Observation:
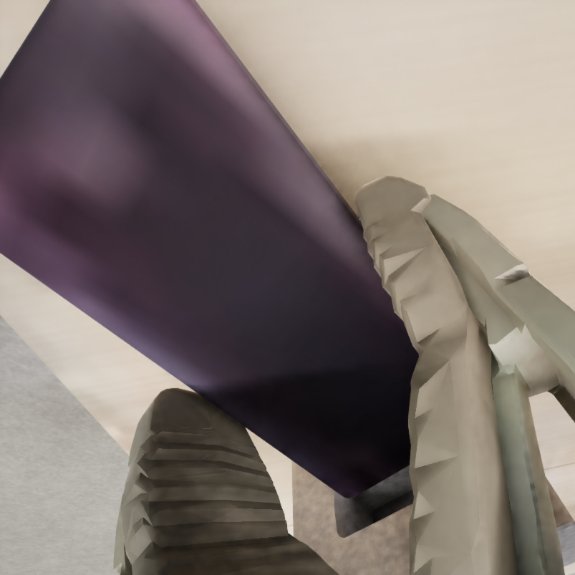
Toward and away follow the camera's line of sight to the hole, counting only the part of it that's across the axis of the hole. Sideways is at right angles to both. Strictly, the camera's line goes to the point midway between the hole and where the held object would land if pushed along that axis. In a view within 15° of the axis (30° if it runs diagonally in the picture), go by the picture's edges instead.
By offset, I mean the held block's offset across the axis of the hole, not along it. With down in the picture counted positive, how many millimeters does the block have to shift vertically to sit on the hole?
13.7 mm
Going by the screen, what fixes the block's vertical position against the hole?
Bring it lower
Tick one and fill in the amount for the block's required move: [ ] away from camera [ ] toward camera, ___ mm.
Away from camera, 3.9 mm
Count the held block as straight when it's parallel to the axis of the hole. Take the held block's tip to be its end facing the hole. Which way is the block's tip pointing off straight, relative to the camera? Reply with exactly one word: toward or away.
toward
